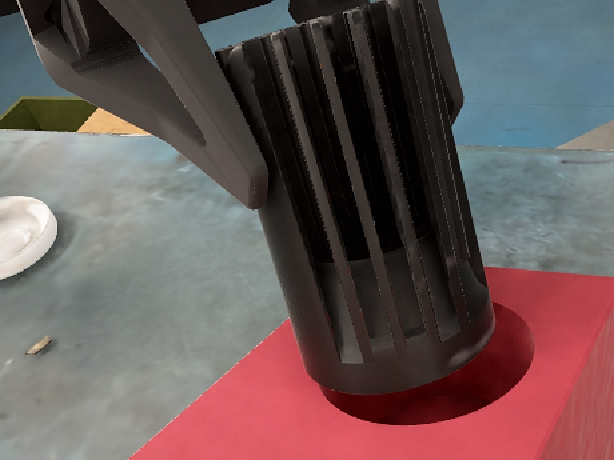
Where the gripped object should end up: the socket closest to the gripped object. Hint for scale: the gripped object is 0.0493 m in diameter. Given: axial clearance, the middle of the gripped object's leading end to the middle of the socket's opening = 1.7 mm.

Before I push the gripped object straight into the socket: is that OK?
Not yet. Tilt the gripped object's tail end 3° closer to the camera, pivoting on its leading end. Shift the gripped object 5.3 mm right and 6.4 mm closer to the camera. Then slide it straight in.
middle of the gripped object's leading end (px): [396, 335]
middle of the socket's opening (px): [421, 350]
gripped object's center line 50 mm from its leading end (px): [346, 143]
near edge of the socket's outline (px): [439, 422]
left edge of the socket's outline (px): [316, 372]
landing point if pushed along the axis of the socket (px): [398, 341]
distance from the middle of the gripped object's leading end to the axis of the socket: 8.3 mm
